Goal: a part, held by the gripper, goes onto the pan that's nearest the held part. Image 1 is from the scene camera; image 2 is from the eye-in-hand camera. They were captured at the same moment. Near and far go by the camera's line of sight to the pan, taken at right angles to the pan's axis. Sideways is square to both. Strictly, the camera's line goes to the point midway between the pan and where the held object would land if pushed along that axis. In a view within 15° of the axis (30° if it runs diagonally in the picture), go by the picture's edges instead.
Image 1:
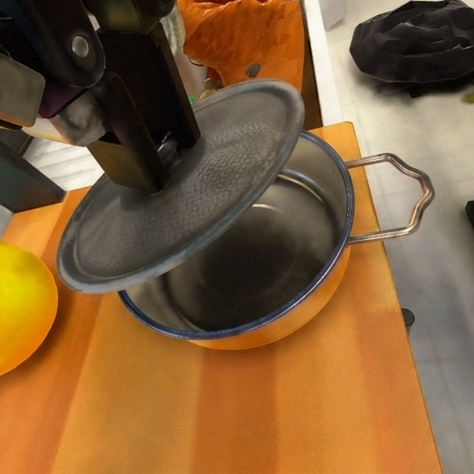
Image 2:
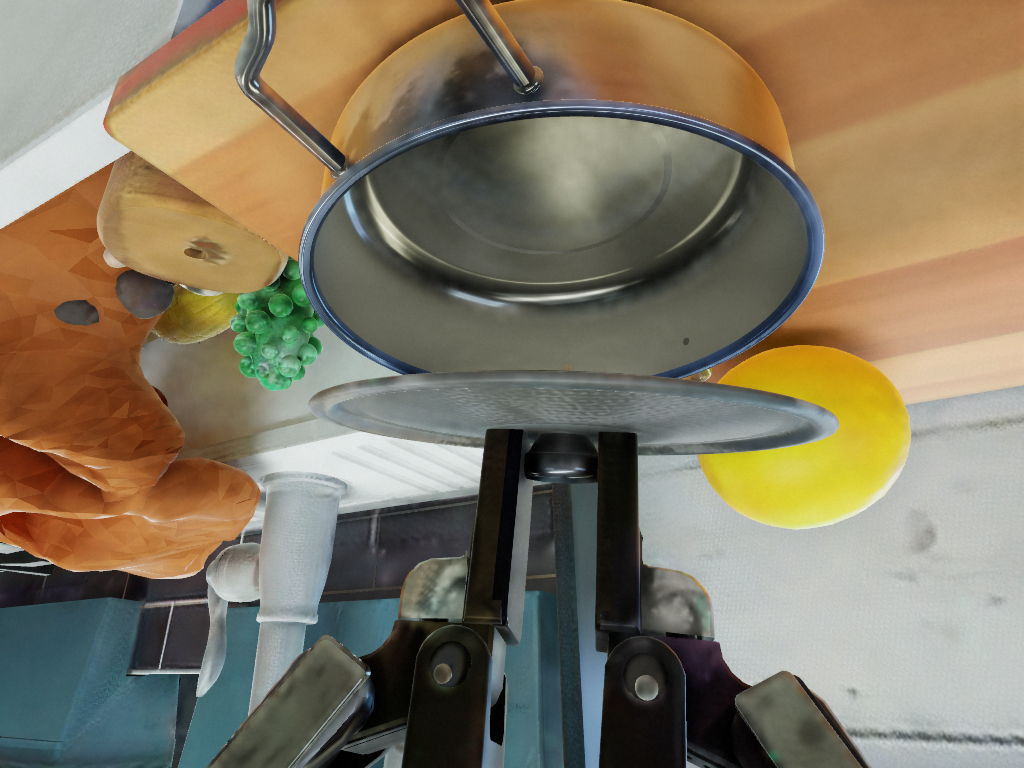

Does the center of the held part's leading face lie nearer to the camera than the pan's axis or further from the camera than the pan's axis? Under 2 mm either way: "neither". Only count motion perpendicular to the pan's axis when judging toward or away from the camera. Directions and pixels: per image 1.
Further
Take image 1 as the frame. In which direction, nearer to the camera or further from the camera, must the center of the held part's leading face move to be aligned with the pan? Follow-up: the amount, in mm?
Nearer, 8.1 mm
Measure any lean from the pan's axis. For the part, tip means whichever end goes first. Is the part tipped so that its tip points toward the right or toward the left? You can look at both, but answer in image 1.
Its tip points toward the right.
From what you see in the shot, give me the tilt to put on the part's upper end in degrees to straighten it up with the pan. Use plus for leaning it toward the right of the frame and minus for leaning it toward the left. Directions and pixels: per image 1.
4°
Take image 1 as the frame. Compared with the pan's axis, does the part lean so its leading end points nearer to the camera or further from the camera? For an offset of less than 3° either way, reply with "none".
Nearer
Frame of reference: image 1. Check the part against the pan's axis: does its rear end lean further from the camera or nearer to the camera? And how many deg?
Further, 13°
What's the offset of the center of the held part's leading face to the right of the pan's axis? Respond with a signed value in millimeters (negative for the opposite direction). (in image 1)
-6.5
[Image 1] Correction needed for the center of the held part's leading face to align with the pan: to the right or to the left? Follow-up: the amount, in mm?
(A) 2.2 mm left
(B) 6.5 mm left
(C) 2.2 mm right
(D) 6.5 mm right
D
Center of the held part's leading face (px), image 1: [171, 172]
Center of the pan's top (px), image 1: [218, 209]
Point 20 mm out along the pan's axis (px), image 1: [196, 174]
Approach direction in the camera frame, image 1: [0.34, 0.52, 0.78]
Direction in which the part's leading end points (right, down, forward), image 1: [0.49, 0.61, 0.62]
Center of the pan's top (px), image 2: [555, 304]
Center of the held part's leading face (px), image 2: [564, 418]
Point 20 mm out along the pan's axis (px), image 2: [558, 395]
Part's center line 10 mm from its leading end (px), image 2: [563, 467]
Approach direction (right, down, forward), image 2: [0.00, -0.91, 0.41]
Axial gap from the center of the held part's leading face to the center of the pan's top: 20.5 mm
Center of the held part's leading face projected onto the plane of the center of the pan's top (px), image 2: [561, 329]
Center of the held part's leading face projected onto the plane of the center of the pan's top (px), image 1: [197, 207]
